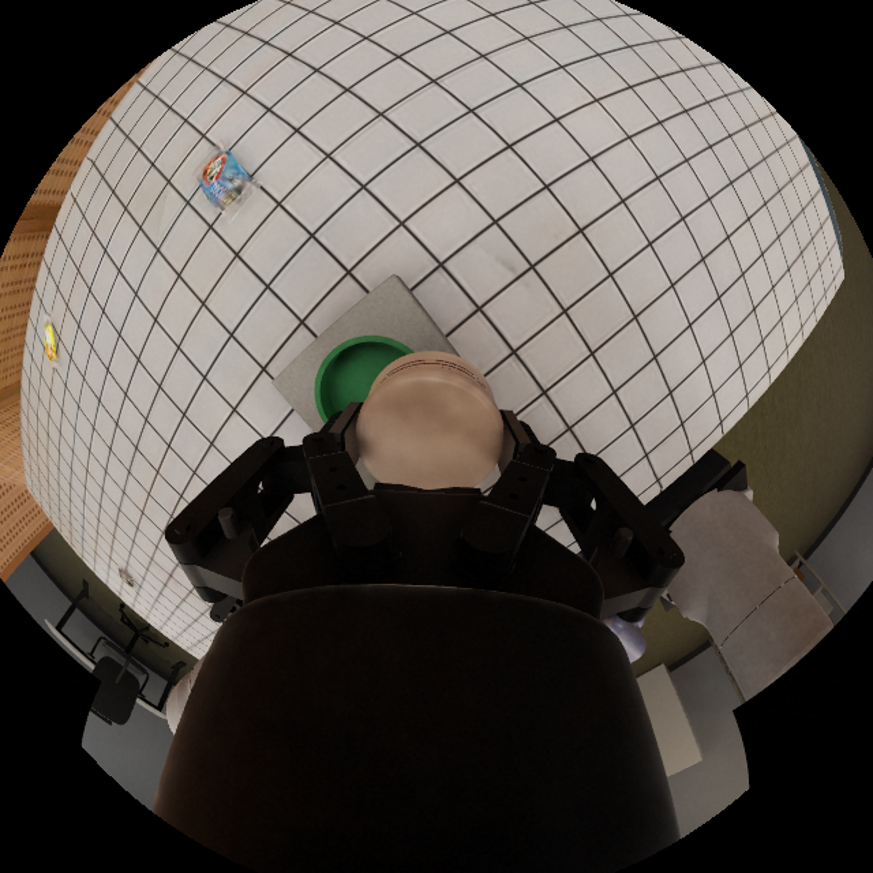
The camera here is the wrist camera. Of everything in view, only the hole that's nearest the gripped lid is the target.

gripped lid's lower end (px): (430, 412)
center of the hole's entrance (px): (372, 396)
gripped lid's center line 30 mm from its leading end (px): (429, 444)
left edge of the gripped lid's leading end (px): (368, 395)
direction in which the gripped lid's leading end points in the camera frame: [0.01, -0.52, 0.85]
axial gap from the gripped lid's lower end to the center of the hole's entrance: 30.2 mm
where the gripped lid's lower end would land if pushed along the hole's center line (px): (431, 394)

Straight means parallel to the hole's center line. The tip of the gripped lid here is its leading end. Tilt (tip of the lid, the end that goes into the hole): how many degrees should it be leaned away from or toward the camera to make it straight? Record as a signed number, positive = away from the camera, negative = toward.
6°

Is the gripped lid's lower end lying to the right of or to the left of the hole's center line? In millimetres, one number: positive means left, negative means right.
-33.1

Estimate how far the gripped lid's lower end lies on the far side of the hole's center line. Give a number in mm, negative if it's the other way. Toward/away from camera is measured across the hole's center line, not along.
-11.6
